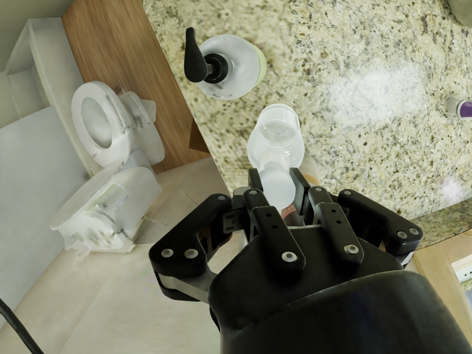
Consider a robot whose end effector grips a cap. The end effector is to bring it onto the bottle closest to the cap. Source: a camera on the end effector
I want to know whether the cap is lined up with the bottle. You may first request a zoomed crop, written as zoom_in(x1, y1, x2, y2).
zoom_in(210, 130, 310, 230)
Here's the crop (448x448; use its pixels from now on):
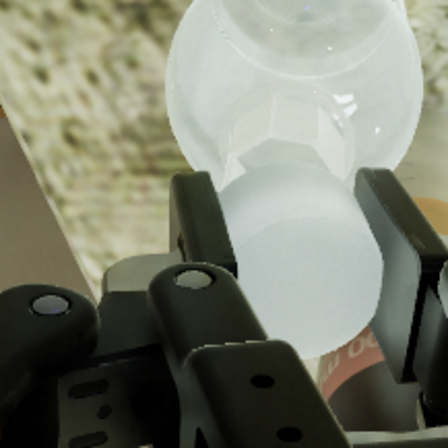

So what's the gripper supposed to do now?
Swing the cap's rear end 14° to the left, pivoting on its leading end. Move the cap 2 mm toward the viewer. Then guide it straight on.
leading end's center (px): [281, 235]
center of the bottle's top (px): [282, 187]
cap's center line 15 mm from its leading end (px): [298, 281]
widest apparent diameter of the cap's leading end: 164 px
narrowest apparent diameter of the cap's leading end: 139 px
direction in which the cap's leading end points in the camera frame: [-0.03, -0.48, 0.88]
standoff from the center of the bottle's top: 14 mm
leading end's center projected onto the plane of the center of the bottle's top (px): [286, 195]
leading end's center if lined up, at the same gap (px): [277, 227]
